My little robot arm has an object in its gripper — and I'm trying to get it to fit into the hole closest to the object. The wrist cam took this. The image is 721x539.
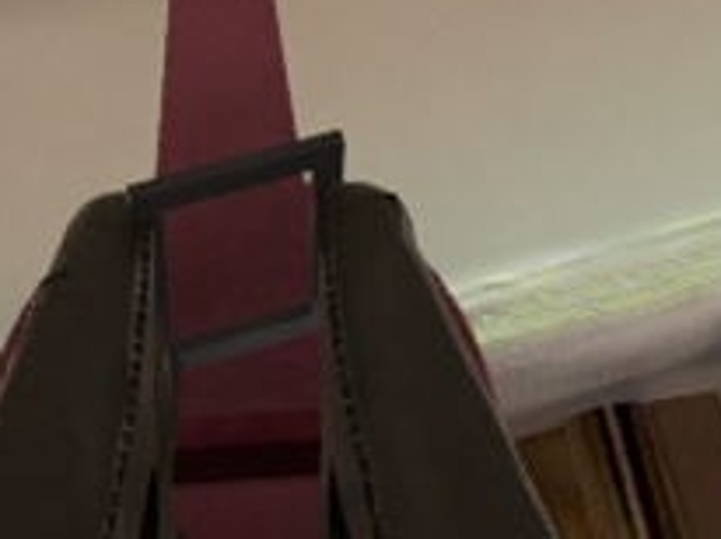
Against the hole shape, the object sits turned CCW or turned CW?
CCW

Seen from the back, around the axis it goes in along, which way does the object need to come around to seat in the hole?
Clockwise

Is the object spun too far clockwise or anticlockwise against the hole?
anticlockwise

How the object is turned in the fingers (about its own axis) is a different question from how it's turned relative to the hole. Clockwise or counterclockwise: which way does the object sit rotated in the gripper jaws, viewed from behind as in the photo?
Counterclockwise

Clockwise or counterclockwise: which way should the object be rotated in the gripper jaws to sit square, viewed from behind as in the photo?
Clockwise

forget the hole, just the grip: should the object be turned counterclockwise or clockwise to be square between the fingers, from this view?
clockwise

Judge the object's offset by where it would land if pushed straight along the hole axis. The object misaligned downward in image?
No

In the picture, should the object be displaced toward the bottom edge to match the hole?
Yes

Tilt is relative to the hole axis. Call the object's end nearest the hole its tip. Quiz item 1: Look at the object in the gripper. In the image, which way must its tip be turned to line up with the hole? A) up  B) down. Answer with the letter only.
A
